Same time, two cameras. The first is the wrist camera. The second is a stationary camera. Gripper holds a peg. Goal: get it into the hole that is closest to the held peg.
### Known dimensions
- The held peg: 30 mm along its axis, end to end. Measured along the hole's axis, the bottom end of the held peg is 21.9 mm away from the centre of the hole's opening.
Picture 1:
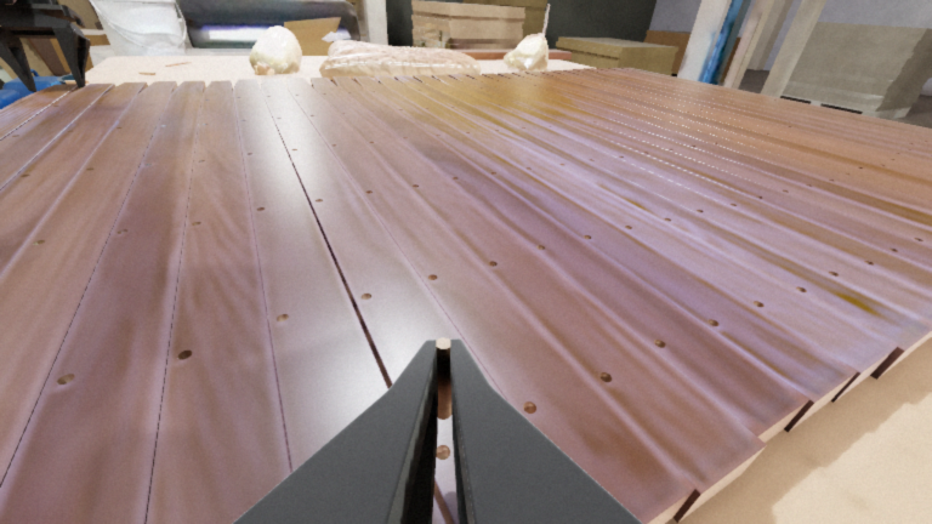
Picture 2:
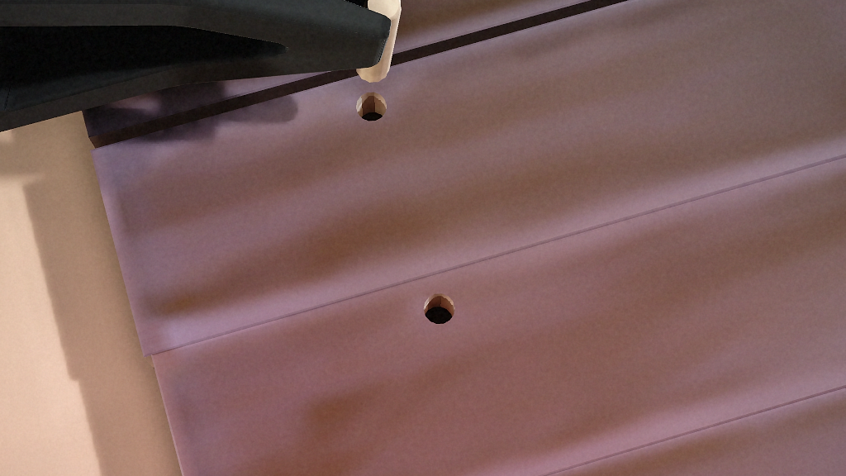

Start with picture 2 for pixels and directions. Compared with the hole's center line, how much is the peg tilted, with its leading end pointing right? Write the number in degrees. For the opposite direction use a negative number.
-4.2

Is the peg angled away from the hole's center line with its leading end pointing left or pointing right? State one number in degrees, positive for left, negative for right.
4.2
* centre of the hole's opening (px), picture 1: [442, 452]
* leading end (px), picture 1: [443, 413]
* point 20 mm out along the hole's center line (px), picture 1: [443, 418]
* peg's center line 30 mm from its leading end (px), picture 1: [443, 343]
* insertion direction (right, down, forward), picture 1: [-0.05, 0.83, 0.56]
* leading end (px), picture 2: [372, 67]
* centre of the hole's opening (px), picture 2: [371, 106]
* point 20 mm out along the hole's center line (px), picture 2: [369, 71]
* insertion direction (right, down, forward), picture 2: [-0.01, 0.22, 0.97]
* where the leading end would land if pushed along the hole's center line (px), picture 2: [374, 106]
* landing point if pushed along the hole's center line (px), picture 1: [442, 450]
